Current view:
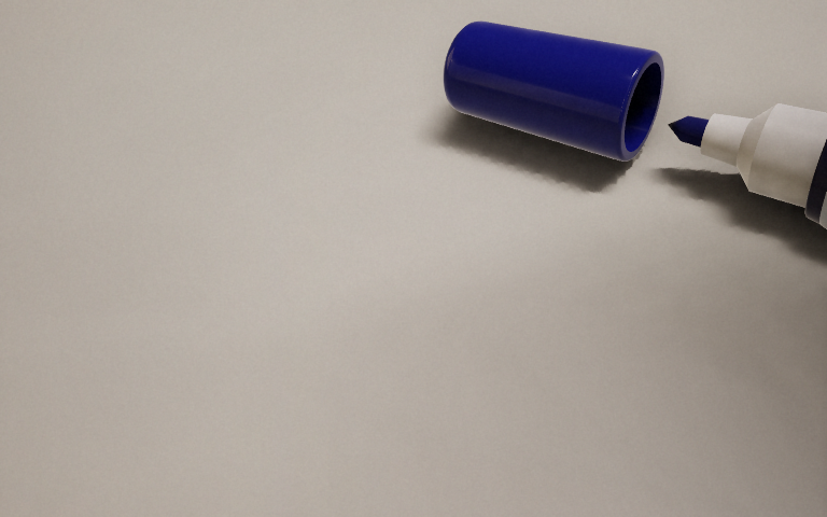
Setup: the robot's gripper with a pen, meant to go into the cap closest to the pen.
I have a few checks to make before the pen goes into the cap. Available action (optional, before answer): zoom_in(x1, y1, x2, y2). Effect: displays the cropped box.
zoom_in(537, 0, 827, 290)
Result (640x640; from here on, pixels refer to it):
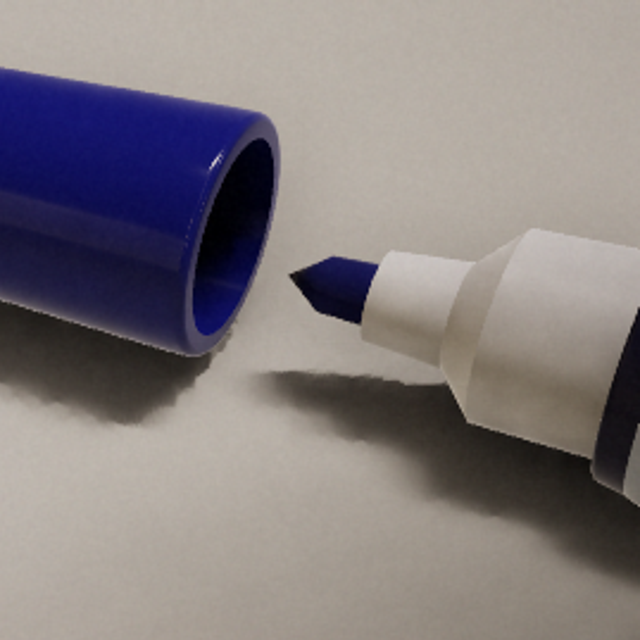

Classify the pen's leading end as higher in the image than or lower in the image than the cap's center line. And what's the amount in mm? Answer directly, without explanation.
Lower, 1.7 mm

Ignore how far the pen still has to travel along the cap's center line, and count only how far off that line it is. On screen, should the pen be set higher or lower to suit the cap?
higher

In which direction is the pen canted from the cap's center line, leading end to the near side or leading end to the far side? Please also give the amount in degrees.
0°
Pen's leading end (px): x=287, y=274
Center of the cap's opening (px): x=234, y=238
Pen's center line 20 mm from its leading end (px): x=559, y=341
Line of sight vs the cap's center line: 73°
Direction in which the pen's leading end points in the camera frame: [-0.82, -0.31, 0.48]
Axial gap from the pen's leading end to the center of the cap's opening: 4.8 mm
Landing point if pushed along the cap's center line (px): x=227, y=260
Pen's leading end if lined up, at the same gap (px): x=294, y=252
